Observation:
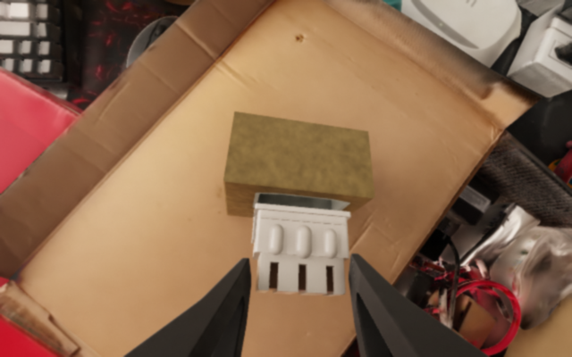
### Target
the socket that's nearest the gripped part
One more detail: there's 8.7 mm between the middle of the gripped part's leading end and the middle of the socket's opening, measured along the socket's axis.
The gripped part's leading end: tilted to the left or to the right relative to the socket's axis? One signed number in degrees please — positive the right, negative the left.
-1

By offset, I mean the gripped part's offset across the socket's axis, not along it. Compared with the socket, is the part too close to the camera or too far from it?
Too close

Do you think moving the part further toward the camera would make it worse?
Yes

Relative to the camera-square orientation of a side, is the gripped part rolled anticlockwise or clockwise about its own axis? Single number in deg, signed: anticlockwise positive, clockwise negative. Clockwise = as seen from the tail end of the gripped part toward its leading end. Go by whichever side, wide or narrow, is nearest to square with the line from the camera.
-11

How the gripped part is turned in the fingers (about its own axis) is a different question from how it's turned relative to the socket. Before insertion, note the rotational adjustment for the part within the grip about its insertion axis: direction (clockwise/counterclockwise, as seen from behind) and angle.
Counterclockwise, 12°

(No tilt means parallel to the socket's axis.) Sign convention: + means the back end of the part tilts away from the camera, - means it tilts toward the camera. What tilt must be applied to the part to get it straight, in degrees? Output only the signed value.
+2

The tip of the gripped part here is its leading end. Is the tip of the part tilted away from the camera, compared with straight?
Yes
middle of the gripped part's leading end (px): x=299, y=214
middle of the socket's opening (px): x=299, y=205
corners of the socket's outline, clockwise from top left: x=259, y=192, x=347, y=201, x=331, y=216, x=256, y=208
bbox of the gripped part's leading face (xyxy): [253, 202, 351, 224]
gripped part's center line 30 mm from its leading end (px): x=298, y=282
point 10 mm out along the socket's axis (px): x=298, y=223
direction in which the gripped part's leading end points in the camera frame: [0.04, -0.89, 0.45]
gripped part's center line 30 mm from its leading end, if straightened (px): x=297, y=282
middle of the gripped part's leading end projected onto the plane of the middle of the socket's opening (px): x=300, y=197
